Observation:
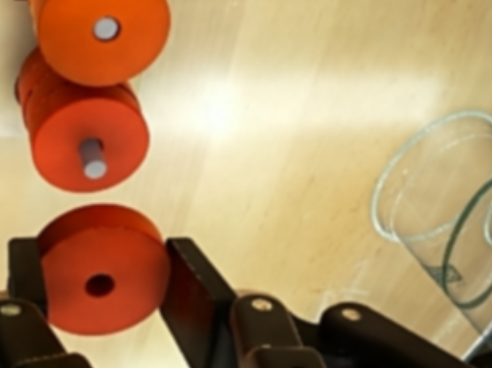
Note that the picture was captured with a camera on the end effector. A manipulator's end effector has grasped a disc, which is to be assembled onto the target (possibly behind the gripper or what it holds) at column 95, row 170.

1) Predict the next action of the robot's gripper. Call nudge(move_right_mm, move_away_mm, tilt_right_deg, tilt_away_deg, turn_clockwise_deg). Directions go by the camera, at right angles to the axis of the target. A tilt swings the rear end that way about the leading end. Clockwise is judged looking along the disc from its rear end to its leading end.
nudge(6.4, -4.8, 0, 10, 0)
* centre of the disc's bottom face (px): (96, 260)
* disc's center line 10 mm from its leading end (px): (102, 285)
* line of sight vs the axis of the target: 41 degrees
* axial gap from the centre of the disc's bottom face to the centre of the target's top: 29.8 mm
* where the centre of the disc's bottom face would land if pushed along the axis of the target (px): (77, 187)
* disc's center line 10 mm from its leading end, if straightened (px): (103, 289)
